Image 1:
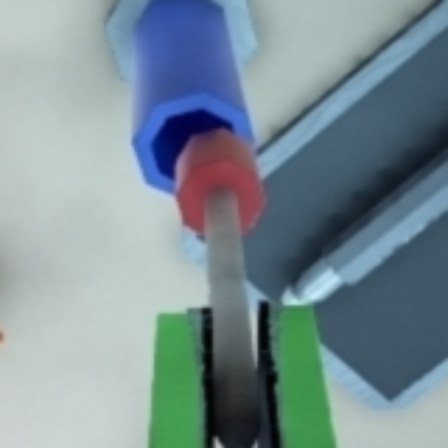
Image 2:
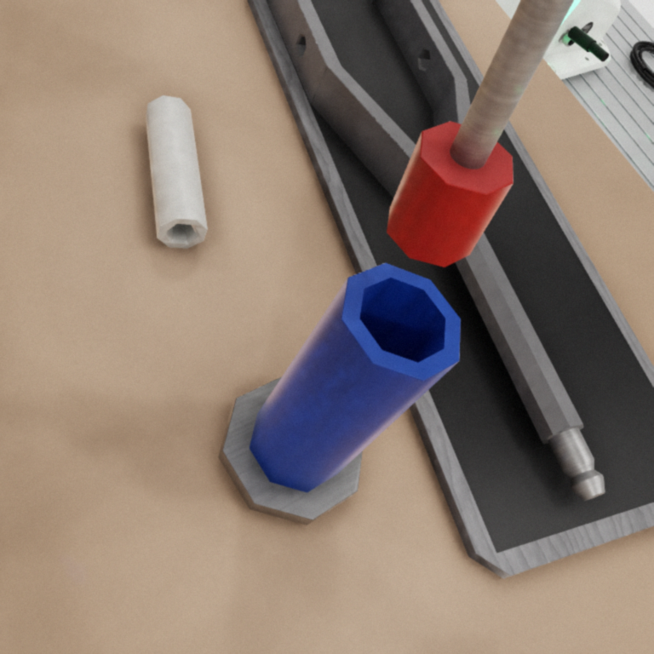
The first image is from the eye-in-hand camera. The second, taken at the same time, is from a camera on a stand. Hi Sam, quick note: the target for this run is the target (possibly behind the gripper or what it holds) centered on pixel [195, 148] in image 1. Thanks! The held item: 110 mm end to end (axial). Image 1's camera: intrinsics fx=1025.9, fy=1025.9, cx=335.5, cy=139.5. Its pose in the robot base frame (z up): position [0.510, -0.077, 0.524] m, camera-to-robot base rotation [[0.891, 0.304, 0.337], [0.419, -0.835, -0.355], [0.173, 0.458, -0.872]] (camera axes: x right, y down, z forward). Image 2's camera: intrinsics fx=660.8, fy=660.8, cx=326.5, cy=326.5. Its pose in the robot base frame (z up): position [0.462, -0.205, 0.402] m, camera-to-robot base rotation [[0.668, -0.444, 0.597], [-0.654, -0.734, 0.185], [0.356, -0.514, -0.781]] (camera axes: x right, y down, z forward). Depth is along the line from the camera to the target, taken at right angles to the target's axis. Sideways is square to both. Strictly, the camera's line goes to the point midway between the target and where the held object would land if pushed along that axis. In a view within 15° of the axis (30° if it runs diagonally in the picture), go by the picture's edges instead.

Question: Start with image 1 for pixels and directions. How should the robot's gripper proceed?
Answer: Swing the held item's rear end 8° away from the camera, pivoting on its leading end. Shift the held item 4.8 mm left and 6.6 mm away from the camera. Then guide it straight in.

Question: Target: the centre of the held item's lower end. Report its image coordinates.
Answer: (217, 166)

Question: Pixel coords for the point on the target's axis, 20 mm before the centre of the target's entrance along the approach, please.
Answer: (200, 187)

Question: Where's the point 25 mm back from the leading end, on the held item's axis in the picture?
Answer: (221, 208)

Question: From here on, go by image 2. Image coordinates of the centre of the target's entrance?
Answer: (403, 318)

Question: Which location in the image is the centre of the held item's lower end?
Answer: (428, 231)

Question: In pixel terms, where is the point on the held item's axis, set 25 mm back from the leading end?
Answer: (476, 138)

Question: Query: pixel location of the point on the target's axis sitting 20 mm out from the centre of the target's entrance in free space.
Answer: (446, 268)

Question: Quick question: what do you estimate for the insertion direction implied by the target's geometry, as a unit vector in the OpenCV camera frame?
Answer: [-0.36, 0.51, 0.78]

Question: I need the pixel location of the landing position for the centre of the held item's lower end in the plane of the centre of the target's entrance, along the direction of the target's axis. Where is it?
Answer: (383, 291)

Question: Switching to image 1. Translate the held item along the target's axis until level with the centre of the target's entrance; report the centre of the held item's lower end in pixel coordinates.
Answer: (211, 123)

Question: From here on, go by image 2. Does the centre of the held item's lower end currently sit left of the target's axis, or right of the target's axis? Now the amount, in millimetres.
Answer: 7.7 mm left
